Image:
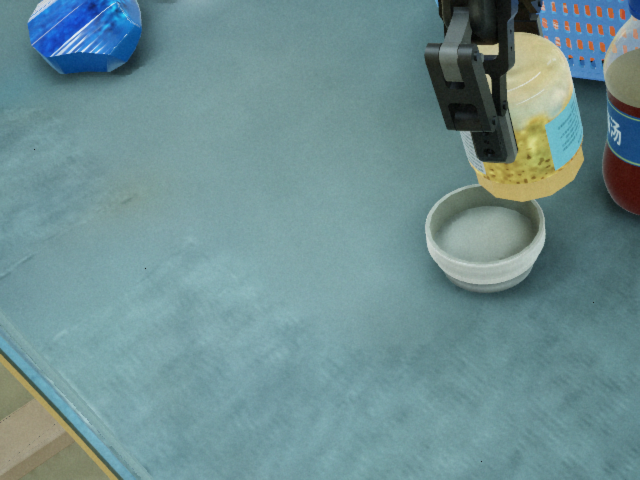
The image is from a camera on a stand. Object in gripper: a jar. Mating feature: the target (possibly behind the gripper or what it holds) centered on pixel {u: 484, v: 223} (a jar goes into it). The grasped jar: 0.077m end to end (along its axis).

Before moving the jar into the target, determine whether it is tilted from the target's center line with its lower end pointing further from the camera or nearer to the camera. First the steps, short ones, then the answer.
Lower end at [529, 161]
50 mm back along its center line: [513, 98]
If it were straight, that would be at [525, 94]
The difference has a component of 1.9 px nearer to the camera
At about 1.16 px/mm, that's 1.9 / 1.16 = 1.6 mm
Its top leans asin(1.6 / 50) = 2° that way, so its lower end points further from the camera
So: Further
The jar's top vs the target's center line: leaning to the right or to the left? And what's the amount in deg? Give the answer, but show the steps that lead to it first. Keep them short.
Lower end at [529, 161]
50 mm back along its center line: [513, 98]
If it were straight, that would be at [525, 94]
The difference has a component of 12.2 px to the left
At about 1.82 px/mm, that's 12.2 / 1.82 = 6.7 mm
Its top leans asin(6.7 / 50) = 8° that way, so its lower end points to the right
So: Left, 8°
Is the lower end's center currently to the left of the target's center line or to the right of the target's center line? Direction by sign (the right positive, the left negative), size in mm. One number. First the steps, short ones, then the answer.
Lower end at [529, 161], target at [484, 223]
Gap along the axis ≈ 32.2 mm
Pushed straight in, it lands at [531, 202]
Its miss has a component of 48.1 px to the right
Scale that way ≈ 1.71 px/mm
Offset = 48.1 / 1.71 = 28.1 mm
So: 28.1
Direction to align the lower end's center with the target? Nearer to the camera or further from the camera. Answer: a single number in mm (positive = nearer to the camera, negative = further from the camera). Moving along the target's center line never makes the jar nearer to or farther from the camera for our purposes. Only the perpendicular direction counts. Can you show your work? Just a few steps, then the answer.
Lower end at [529, 161], target at [484, 223]
Gap along the axis ≈ 32.2 mm
Pushed straight in, it lands at [531, 202]
Its miss has a component of 17.2 px further from the camera
Scale that way ≈ 1.18 px/mm
Offset = 17.2 / 1.18 = 14.6 mm
So: 14.6
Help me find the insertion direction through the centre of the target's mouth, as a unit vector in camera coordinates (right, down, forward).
[0.13, 0.71, 0.69]
